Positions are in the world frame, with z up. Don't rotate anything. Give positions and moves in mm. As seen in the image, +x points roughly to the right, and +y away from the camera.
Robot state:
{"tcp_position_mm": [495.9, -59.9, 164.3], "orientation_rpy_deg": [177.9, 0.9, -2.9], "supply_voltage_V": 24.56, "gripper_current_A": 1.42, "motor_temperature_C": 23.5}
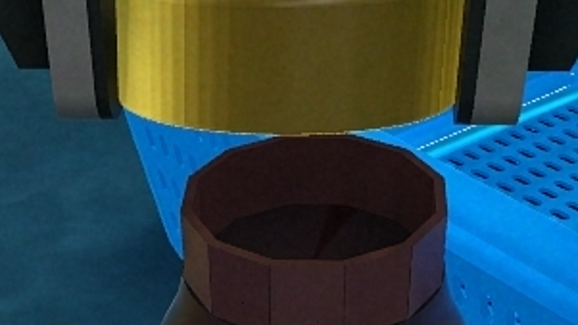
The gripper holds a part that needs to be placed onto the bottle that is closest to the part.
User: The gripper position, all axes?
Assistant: [495.9, -59.9, 164.3]
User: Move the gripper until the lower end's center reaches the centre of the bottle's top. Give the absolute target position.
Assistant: [499.4, -58.1, 149.5]
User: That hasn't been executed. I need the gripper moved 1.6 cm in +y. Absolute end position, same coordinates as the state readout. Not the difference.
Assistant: [495.9, -43.9, 164.3]
